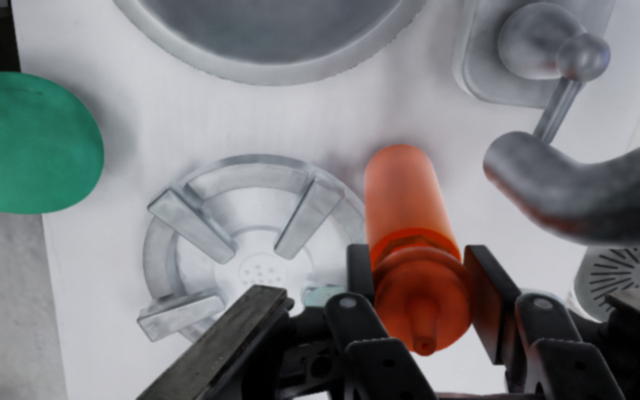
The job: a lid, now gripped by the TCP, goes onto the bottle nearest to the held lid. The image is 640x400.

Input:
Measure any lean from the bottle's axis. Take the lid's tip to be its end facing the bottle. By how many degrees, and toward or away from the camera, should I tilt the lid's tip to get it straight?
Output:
12.8 degrees, toward the camera.
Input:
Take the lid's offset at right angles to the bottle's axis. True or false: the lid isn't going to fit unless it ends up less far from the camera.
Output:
False
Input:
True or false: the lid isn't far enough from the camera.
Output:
True
